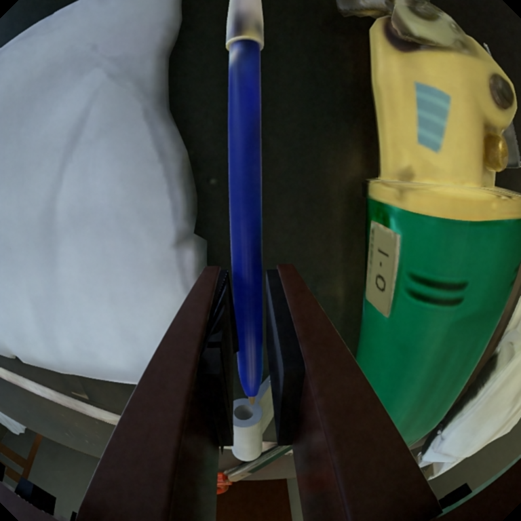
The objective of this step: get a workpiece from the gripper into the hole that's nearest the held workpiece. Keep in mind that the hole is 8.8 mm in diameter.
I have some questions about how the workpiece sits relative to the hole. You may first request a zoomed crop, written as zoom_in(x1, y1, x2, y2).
zoom_in(180, 340, 320, 480)
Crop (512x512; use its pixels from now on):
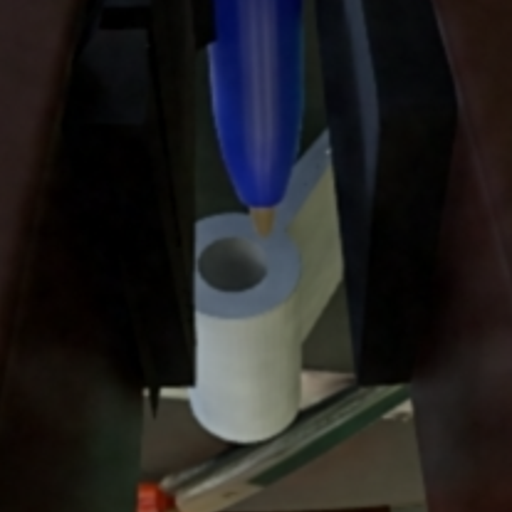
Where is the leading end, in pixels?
[264, 239]
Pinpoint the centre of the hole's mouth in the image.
[233, 264]
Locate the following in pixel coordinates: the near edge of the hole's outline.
[234, 292]
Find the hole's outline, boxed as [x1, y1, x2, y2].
[197, 237, 268, 292]
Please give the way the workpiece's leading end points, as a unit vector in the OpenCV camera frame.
[0.01, 0.96, 0.30]
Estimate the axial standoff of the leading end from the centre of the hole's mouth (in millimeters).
17.4 mm
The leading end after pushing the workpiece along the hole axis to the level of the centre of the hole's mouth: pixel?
[267, 319]
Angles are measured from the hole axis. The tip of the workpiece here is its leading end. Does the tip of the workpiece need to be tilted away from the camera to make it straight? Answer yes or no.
yes
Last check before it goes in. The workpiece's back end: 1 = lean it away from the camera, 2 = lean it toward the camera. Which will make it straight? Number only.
2
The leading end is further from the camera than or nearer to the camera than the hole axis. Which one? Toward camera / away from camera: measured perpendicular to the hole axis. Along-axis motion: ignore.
nearer
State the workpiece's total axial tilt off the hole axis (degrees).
3°
